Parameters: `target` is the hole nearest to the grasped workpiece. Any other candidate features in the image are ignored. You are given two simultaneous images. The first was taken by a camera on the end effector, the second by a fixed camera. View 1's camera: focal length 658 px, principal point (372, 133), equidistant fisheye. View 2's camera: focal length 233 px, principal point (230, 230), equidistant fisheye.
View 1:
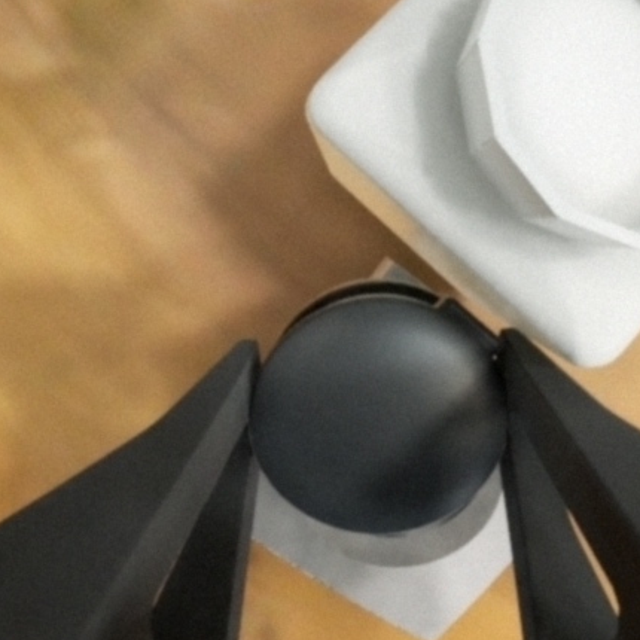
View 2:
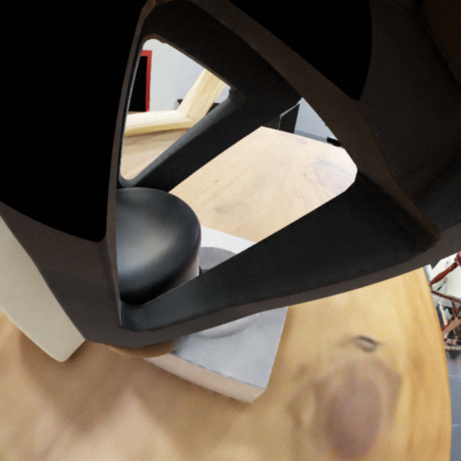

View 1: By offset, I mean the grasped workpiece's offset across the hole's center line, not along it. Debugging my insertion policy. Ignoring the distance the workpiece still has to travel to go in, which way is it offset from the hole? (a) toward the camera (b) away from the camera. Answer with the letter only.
a

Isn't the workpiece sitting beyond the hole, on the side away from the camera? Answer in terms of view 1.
No
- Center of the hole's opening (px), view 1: (401, 482)
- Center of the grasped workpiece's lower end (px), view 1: (378, 380)
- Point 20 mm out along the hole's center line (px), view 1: (409, 520)
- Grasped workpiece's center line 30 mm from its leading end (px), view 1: (387, 421)
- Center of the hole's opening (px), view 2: (208, 286)
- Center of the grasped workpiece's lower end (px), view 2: (145, 300)
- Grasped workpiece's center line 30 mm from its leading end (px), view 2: (128, 237)
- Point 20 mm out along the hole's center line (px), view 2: (211, 249)
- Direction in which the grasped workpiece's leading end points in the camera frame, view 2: [-0.10, 0.78, 0.62]
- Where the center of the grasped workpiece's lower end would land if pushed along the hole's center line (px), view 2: (146, 306)
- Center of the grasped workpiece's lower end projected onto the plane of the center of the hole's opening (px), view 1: (377, 376)
